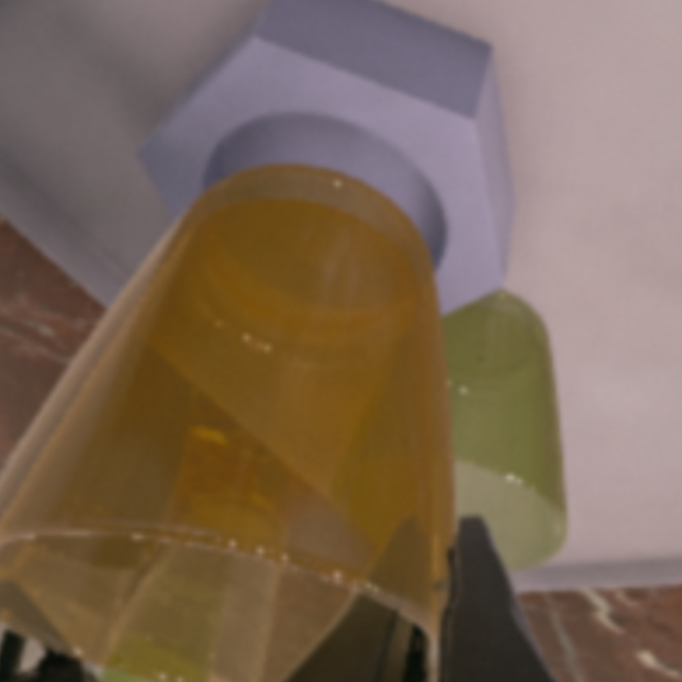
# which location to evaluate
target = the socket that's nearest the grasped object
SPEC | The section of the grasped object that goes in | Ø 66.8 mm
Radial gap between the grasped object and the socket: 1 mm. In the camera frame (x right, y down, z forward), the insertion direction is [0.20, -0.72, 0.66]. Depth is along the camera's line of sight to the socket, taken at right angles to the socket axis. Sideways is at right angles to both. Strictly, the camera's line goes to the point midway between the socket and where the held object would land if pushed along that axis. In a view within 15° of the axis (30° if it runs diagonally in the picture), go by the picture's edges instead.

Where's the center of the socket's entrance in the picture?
(323, 222)
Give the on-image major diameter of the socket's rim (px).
255
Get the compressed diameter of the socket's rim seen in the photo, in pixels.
183
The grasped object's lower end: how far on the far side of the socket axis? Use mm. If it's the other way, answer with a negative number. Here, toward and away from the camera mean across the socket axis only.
-6
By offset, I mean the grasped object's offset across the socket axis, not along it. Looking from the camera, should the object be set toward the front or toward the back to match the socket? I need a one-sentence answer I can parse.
It should be set toward the back.
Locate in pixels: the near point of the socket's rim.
(363, 127)
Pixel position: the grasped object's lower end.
(310, 255)
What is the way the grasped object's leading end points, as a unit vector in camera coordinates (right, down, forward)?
[0.10, -0.75, 0.65]
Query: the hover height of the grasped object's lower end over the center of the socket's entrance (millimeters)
19
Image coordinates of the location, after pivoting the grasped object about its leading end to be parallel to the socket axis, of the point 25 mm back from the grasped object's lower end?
(280, 328)
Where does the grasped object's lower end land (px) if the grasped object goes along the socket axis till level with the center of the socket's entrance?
(330, 208)
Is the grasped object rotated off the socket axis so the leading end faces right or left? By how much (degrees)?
6 degrees left
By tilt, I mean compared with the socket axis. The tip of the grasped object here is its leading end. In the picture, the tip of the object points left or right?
left
